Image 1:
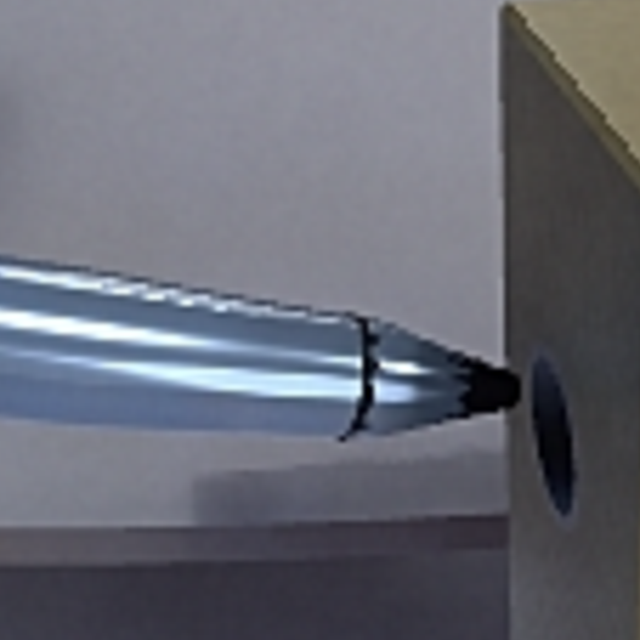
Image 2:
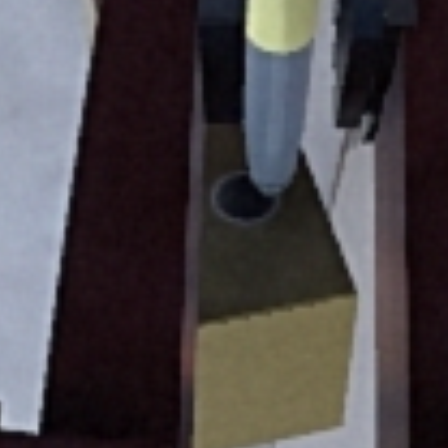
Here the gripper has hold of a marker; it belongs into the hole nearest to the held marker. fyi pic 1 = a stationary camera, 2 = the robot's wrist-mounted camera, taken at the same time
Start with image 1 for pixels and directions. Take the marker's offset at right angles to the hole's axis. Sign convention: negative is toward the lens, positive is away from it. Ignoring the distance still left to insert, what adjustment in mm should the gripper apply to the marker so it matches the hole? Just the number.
-2.5
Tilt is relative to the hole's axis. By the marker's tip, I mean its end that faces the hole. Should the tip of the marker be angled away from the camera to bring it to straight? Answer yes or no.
no
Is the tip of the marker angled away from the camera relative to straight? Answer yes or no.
yes
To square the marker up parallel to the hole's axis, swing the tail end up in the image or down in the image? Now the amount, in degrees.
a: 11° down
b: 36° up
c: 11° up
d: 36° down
a
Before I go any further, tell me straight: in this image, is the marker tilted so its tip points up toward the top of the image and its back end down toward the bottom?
No
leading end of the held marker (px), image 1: (514, 390)
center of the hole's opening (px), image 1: (552, 435)
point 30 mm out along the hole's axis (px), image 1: (21, 499)
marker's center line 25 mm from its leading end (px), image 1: (84, 348)
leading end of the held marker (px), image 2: (270, 192)
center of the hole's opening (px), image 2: (245, 197)
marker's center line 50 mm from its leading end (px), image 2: (280, 27)
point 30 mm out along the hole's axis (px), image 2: (246, 58)
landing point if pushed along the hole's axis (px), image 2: (270, 197)
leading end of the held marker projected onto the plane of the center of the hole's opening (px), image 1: (535, 387)
